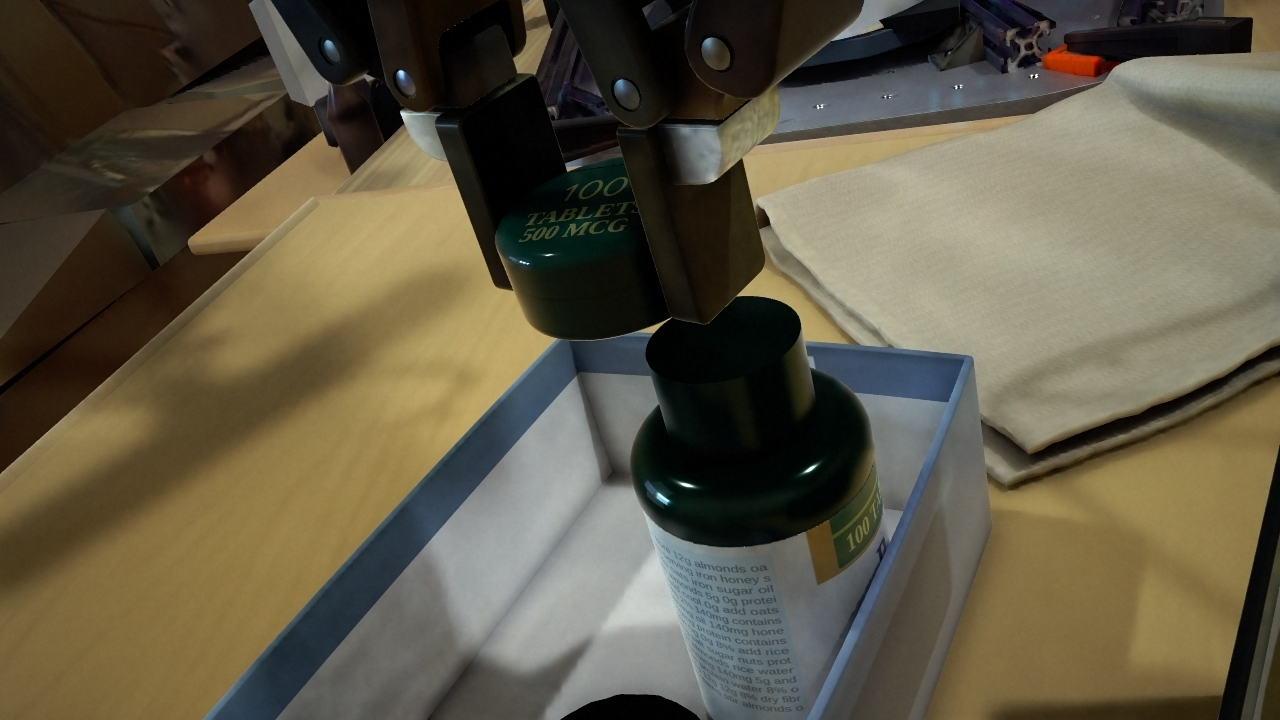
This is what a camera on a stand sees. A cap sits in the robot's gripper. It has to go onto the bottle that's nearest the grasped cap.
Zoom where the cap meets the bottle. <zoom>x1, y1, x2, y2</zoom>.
<zoom>360, 30, 940, 610</zoom>
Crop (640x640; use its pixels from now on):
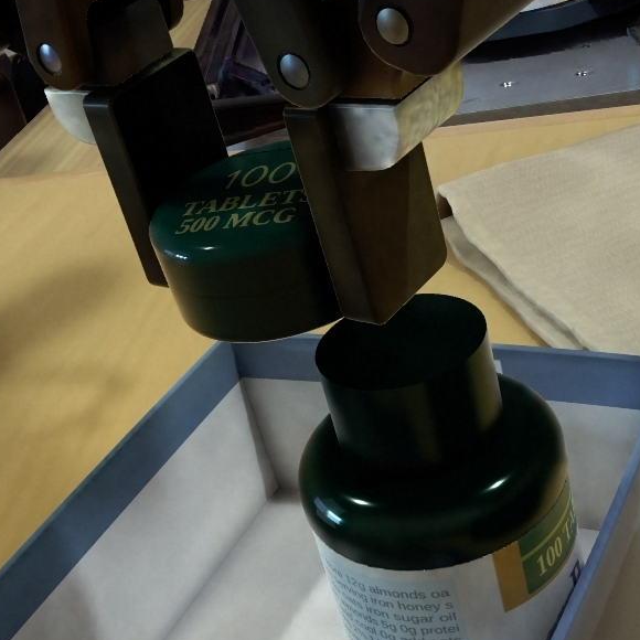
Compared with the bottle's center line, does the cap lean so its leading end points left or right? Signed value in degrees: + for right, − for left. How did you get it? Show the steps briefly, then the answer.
Leading end at (290, 279)
10 mm back along its center line: (274, 228)
If it were straight, that would be at (275, 228)
The difference has a component of 1.6 px left
At about 5.96 px/mm, that's 1.6 / 5.96 = 0.3 mm
Its upper end leans asin(0.3 / 10) = 2° that way, so its leading end points right
=> 2
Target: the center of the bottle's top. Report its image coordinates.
(399, 339)
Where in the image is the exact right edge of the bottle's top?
(485, 316)
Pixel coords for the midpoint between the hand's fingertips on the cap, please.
(294, 279)
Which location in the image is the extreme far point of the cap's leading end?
(280, 230)
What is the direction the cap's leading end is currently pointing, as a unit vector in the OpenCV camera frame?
[0.27, 0.81, 0.52]
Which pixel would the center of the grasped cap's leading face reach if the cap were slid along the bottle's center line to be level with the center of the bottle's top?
(313, 358)
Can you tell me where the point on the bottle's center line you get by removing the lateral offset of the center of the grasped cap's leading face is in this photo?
(379, 258)
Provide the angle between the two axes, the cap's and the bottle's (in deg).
2°
